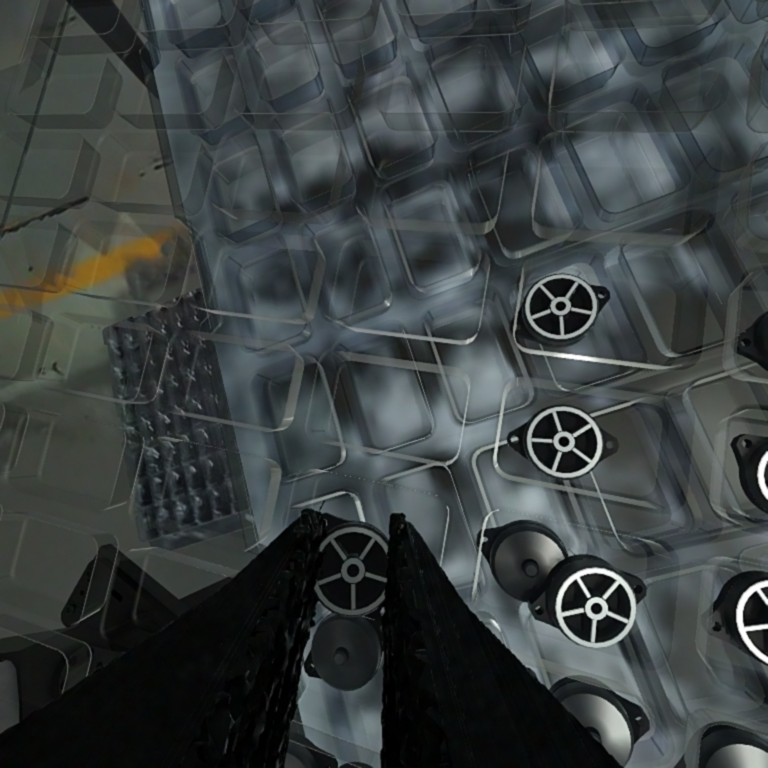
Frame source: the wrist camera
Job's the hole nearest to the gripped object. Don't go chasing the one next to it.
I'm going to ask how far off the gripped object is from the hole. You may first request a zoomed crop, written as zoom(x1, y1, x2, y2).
zoom(200, 410, 490, 700)
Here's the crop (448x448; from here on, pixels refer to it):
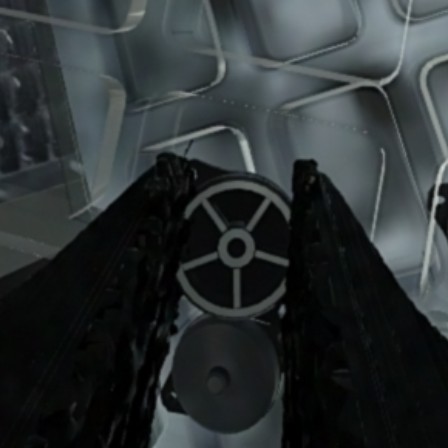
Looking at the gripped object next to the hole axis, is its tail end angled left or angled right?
Right
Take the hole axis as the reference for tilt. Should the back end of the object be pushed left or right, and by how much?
Left, 16°
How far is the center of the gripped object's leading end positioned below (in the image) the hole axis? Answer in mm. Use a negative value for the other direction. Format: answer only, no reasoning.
4.8
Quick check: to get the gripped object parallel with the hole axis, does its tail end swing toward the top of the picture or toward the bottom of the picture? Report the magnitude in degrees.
3° down
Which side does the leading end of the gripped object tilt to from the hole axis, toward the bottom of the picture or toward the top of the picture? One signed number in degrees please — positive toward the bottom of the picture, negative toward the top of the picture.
3
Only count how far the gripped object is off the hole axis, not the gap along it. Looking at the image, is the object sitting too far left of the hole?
No
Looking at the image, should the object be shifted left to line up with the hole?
Yes
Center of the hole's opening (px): [252, 188]
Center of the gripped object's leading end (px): [237, 238]
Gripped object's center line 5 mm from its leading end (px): [236, 245]
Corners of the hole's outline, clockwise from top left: [153, 84], [391, 135], [363, 306], [121, 239]
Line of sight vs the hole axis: 18°
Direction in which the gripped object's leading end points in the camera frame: [-0.05, 0.21, 0.98]
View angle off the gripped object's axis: 10°
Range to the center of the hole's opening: 12.0 cm
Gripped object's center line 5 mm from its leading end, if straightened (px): [226, 247]
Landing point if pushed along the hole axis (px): [261, 219]
